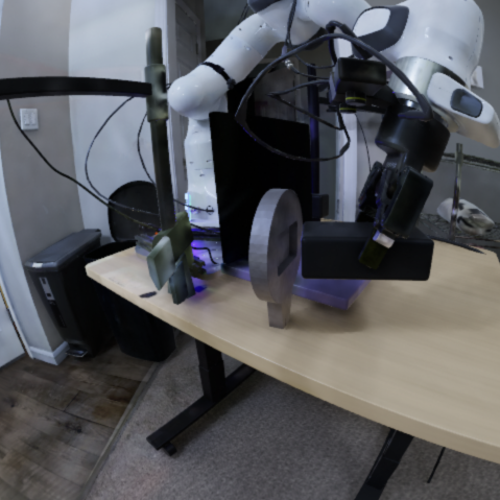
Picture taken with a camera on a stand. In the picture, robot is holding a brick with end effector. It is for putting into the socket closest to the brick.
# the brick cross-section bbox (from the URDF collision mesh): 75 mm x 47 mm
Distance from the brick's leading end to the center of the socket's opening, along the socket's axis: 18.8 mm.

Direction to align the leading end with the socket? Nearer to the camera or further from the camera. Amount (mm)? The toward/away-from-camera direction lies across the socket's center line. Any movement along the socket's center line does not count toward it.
Can't tell exactly from this view: somewhere between 2.0 mm further and 21.0 mm further. A closer look or another angle would help.

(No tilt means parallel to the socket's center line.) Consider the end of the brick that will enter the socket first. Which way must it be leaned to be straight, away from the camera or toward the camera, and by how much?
Away from the camera, 11°

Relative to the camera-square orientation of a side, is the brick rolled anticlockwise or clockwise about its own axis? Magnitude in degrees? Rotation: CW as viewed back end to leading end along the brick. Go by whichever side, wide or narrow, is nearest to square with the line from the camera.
Anticlockwise, 19 deg

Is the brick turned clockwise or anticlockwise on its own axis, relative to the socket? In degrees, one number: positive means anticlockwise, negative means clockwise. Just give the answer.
0

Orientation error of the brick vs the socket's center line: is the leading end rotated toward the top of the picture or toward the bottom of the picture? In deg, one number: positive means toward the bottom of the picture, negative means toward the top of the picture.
6

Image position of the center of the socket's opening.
[288, 246]

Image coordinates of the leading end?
[302, 248]

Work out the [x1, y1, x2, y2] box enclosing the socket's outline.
[277, 220, 297, 277]

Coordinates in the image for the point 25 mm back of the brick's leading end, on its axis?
[323, 248]

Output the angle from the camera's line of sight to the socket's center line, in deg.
73 deg

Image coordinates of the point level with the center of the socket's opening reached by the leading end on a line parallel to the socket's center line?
[286, 246]
